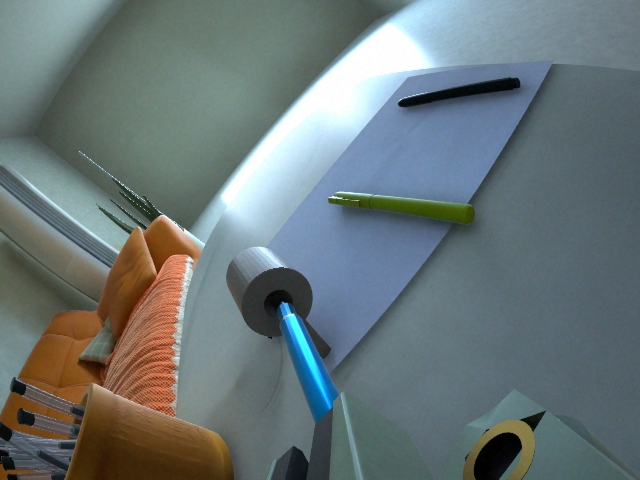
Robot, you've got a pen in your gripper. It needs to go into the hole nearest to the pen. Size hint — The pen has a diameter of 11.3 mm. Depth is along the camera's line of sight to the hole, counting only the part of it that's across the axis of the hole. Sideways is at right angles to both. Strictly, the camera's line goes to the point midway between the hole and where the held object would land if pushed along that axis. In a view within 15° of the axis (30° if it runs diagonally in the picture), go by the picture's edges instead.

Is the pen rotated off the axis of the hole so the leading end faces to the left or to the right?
right
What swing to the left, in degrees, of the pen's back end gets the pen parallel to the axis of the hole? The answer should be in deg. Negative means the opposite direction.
-8.8
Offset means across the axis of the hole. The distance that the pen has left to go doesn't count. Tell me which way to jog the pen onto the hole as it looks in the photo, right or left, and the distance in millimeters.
Left, 2.0 millimeters
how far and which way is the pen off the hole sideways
2.0 mm right
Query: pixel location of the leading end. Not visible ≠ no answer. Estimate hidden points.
(282, 302)
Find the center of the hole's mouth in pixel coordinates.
(278, 304)
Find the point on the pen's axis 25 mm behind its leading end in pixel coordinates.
(291, 326)
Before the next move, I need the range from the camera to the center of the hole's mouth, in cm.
17.1 cm
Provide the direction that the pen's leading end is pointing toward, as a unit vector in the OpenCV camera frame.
[-0.28, -0.26, 0.92]
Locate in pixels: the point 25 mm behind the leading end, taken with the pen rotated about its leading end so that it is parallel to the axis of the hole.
(300, 323)
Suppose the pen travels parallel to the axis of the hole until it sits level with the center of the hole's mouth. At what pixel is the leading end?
(281, 302)
